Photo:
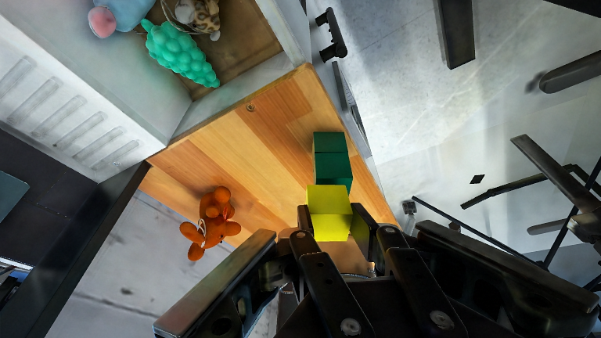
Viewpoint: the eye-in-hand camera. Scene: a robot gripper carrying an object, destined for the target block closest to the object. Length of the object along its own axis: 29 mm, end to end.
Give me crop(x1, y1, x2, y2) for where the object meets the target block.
crop(290, 140, 390, 240)
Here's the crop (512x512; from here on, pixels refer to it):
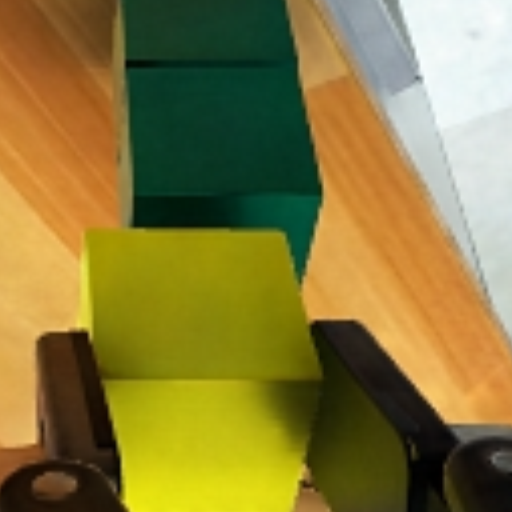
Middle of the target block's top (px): [219, 255]
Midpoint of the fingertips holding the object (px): [196, 380]
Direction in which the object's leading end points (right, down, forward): [-0.03, -0.60, 0.80]

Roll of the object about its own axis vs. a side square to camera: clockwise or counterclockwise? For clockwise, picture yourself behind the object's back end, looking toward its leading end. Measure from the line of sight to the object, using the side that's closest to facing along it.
Clockwise
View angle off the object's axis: 45 degrees

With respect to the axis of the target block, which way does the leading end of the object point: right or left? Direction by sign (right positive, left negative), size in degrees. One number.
-3

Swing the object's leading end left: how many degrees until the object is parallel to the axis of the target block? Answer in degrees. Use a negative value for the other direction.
-3
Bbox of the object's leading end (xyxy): [75, 226, 285, 364]
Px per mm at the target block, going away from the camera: 3.9

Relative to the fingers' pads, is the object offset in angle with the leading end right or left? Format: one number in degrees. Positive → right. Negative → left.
3

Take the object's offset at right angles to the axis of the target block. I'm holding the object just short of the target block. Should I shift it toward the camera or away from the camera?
I should shift it away from the camera.
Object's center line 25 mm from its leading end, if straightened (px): [188, 444]
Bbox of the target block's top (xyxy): [123, 193, 326, 310]
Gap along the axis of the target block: 11 mm
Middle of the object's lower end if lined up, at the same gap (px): [226, 309]
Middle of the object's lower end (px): [175, 299]

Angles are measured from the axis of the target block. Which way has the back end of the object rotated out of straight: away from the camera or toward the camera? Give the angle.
Toward the camera, 9°

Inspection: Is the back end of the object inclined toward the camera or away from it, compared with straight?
The back end is inclined 9° toward the camera.
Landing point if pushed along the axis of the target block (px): [170, 244]
